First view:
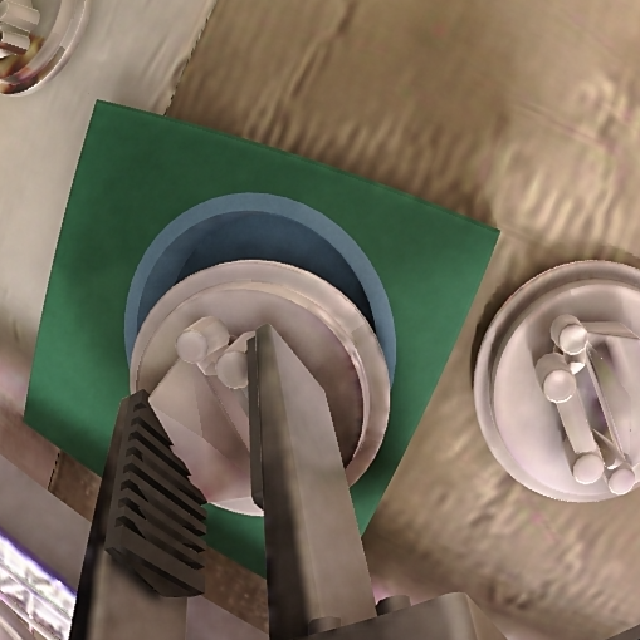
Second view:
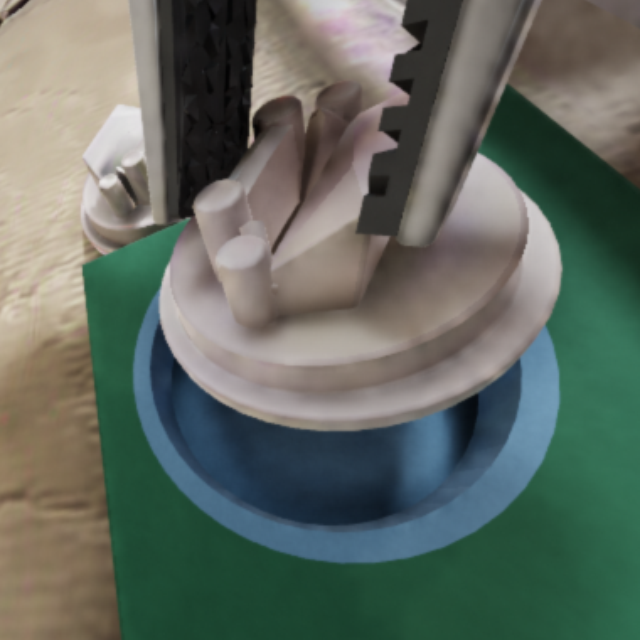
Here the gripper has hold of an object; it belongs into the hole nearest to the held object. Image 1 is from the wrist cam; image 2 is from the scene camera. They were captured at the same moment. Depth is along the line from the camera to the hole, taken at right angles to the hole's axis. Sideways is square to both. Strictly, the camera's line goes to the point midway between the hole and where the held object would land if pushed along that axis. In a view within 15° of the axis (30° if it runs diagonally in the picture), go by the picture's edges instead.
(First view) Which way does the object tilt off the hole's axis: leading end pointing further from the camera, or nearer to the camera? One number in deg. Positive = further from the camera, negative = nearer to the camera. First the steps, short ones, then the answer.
Leading end at (256, 392)
20 mm back along its center line: (234, 419)
If it were straight, that would be at (219, 414)
The difference has a component of 10.1 px nearer to the camera
At about 3.81 px/mm, that's 10.1 / 3.81 = 2.7 mm
Its rear end leans asin(2.7 / 20) = 8° that way, so its leading end points further from the camera
Answer: 8
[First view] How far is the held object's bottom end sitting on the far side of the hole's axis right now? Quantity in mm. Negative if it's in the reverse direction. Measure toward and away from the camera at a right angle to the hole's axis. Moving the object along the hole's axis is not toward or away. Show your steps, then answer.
The first view: leading end at (256, 392), hole at (245, 345)
The second view: leading end at (315, 275), hole at (301, 347)
Let g be the gap along the axis, d the offset away from the first view's camera, and s the offset downward in the first view
s ≈ 12.5 mm
In the first view it looks 1.6 mm out along the axis: 0.46 g + 0.88 d - 0.08 s = 1.6
In the second view it looks 15.1 mm out along the axis: 0.37 g - 0.33 d + 0.87 s = 15.1
Solving: g = 9.6 mm, d = -2.1 mm
Answer: -2.1
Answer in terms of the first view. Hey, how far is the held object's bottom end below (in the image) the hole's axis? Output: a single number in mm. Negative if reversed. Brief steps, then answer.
Leading end at (256, 392), hole at (245, 345)
Gap along the axis ≈ 9.7 mm
Pushed straight in, it lands at (271, 384)
Its miss has a component of 46.2 px toward the bottom of the picture
Scale that way ≈ 3.69 px/mm
Offset = 46.2 / 3.69 = 12.5 mm
Answer: 12.5
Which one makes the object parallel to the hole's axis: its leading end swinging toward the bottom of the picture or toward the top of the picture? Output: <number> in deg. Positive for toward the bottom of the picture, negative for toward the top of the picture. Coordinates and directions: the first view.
7
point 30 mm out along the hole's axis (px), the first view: (187, 367)
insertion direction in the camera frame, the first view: [0.41, -0.14, 0.90]
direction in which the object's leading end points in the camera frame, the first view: [0.24, -0.20, 0.95]
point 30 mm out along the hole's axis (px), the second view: (301, 273)
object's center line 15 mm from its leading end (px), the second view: (310, 218)
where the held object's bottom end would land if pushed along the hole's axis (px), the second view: (313, 298)
